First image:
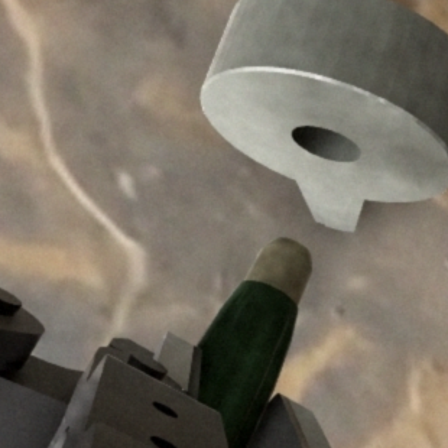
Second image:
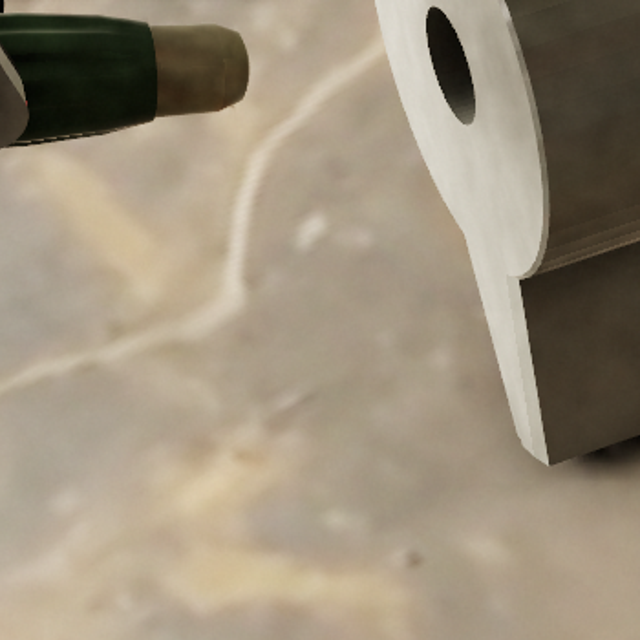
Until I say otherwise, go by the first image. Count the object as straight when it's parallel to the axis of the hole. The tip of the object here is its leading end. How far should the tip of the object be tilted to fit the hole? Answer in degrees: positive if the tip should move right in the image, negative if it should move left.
-6.6°

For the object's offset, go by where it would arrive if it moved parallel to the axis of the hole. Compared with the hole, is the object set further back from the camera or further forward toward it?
Further forward

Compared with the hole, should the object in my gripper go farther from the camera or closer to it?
It should go farther from the camera.

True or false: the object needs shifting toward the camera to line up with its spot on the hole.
False

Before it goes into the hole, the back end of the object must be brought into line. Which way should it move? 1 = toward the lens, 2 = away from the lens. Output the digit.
2

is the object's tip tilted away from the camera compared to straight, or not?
yes

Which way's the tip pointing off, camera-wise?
Away from the camera.
